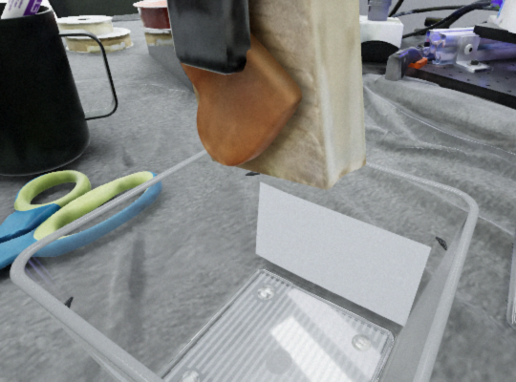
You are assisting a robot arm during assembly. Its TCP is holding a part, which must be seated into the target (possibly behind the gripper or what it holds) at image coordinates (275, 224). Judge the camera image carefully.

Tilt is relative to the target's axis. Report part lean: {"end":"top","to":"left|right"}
{"end":"top","to":"left"}
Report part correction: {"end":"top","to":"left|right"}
{"end":"top","to":"right"}
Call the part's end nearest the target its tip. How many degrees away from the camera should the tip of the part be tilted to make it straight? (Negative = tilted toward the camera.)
9°
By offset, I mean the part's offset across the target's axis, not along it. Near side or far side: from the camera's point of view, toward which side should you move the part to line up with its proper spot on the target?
Near side
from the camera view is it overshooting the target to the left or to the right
to the right
